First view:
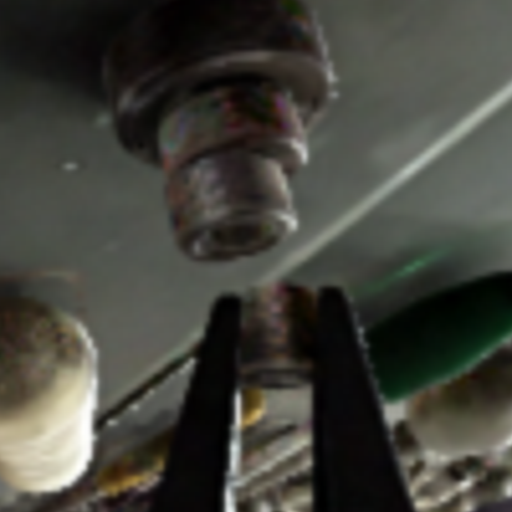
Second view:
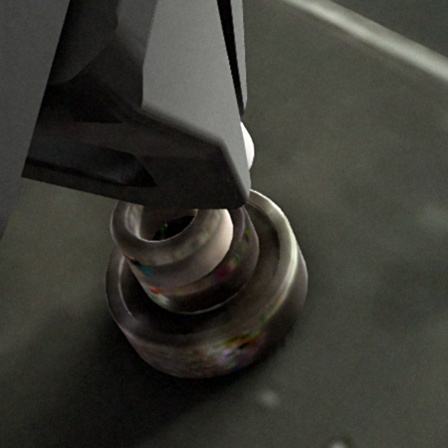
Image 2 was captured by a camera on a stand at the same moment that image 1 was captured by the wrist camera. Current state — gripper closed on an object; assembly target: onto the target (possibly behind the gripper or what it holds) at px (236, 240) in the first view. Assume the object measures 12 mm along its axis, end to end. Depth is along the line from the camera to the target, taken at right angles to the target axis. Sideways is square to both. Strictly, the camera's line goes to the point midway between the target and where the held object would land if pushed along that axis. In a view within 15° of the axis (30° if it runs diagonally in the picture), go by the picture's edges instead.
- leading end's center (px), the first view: (279, 294)
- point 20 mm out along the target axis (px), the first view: (270, 386)
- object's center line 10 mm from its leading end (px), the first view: (278, 365)
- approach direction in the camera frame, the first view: [-0.22, -0.92, 0.32]
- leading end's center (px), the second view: (216, 160)
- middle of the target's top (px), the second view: (161, 208)
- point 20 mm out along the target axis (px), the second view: (110, 118)
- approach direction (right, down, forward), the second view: [0.21, 0.64, 0.74]
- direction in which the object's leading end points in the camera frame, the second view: [0.22, 0.45, 0.87]
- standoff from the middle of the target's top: 5.5 mm
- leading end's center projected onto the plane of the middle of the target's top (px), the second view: (227, 183)
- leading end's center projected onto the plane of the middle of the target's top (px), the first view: (270, 258)
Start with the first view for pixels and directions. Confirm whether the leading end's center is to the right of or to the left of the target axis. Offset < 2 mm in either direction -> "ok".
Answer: right
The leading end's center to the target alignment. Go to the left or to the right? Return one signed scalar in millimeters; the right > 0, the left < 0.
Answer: -3.9
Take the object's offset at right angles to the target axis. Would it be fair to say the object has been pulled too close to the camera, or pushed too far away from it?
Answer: pushed
